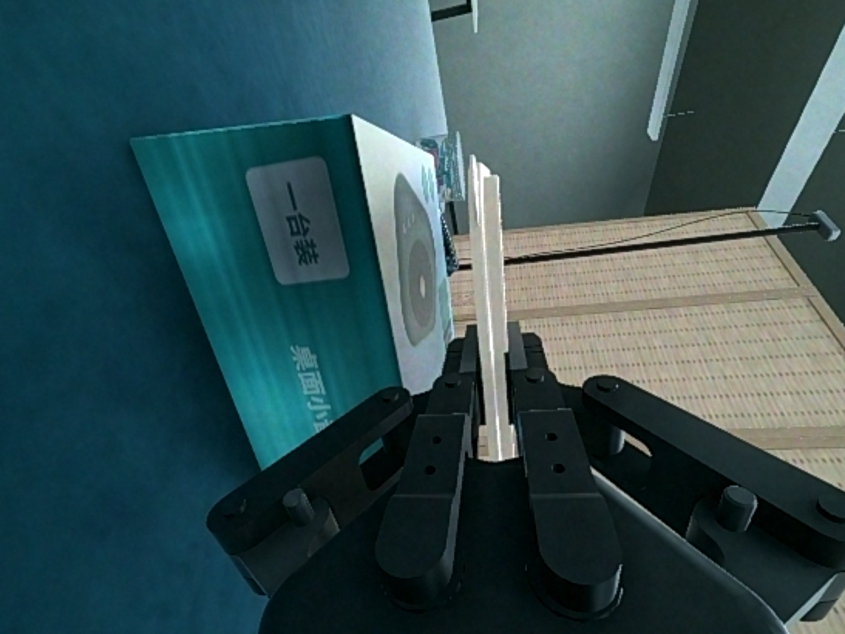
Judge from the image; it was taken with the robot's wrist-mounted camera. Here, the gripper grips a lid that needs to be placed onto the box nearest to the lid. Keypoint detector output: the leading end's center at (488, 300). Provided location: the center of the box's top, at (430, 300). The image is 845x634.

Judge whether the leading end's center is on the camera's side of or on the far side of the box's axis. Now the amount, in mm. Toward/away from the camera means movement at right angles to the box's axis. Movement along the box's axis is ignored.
Can't tell exactly from this view: probably between 23.0 mm to the camera's side and 3.0 mm to the camera's side. A closer look or another angle would help.
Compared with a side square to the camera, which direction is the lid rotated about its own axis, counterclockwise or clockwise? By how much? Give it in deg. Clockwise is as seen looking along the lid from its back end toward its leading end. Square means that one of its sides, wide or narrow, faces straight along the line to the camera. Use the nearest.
16° counterclockwise
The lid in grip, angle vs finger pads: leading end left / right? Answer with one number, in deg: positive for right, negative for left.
-89
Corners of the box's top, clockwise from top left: (351, 112), (432, 150), (458, 367), (427, 512)
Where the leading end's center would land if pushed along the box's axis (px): (426, 306)
